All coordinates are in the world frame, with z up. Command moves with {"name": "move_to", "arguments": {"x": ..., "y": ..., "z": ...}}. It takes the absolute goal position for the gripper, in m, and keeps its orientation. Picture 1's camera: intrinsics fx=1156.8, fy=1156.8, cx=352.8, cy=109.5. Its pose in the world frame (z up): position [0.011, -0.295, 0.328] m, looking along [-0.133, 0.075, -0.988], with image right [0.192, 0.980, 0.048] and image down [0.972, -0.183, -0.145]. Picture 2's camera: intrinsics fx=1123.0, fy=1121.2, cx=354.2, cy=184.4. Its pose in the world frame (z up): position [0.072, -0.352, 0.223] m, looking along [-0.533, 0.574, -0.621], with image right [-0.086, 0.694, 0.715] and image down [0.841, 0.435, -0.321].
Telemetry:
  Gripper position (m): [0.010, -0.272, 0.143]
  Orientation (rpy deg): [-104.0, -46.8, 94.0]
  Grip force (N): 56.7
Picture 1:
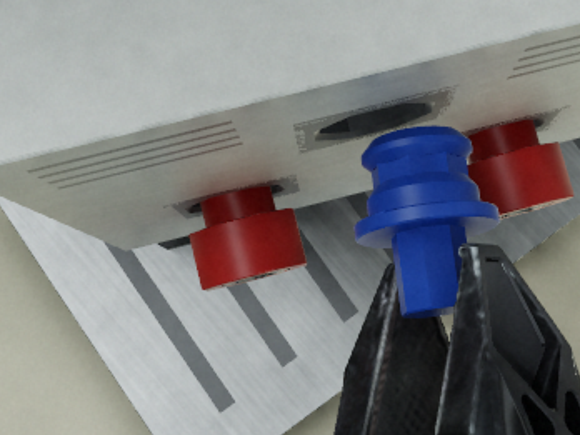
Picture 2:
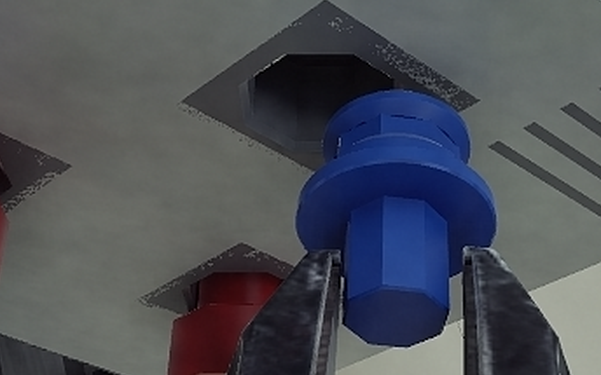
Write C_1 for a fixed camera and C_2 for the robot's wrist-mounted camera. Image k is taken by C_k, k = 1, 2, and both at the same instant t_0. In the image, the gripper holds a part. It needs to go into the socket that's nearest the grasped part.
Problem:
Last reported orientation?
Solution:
[-104.0, -46.8, 94.0]

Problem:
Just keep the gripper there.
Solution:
{"name": "move_to", "arguments": {"x": 0.010, "y": -0.272, "z": 0.143}}
